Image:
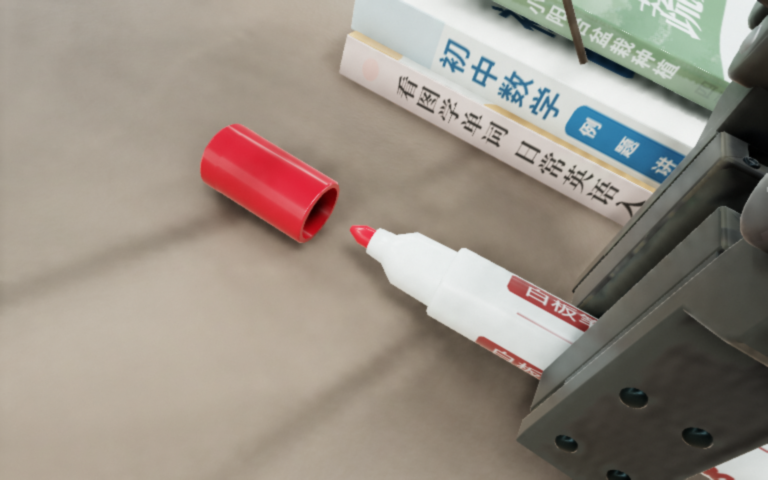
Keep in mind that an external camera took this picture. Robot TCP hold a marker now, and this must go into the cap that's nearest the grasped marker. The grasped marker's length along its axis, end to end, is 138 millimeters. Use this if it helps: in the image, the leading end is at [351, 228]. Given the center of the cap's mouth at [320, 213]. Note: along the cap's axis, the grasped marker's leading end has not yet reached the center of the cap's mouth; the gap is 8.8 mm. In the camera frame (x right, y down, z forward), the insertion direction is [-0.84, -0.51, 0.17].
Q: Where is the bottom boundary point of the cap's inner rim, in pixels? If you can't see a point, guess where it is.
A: [304, 238]
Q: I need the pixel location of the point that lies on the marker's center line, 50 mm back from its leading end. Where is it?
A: [555, 342]
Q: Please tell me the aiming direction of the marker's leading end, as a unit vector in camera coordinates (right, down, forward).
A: [-0.85, -0.47, 0.22]
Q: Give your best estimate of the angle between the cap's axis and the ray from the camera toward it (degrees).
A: 72.3°
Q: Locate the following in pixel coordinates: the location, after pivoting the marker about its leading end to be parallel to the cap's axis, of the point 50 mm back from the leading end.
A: [548, 349]
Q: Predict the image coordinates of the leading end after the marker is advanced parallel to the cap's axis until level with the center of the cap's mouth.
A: [319, 208]
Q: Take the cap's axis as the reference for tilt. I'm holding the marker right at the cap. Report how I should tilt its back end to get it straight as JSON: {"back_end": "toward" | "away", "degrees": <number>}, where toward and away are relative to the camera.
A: {"back_end": "away", "degrees": 3.2}
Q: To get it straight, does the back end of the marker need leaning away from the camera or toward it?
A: Away from the camera
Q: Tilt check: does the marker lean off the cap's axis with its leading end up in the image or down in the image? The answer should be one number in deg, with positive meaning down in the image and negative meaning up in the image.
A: +2.3
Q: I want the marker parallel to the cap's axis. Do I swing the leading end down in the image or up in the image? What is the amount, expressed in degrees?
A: up, 2.3°
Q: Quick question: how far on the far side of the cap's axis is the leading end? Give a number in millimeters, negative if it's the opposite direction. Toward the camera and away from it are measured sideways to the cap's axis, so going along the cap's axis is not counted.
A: -2.0
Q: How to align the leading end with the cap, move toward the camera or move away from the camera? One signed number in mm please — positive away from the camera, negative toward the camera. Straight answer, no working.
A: +2.0
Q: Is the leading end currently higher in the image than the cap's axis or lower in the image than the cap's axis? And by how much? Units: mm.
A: higher, 0.9 mm
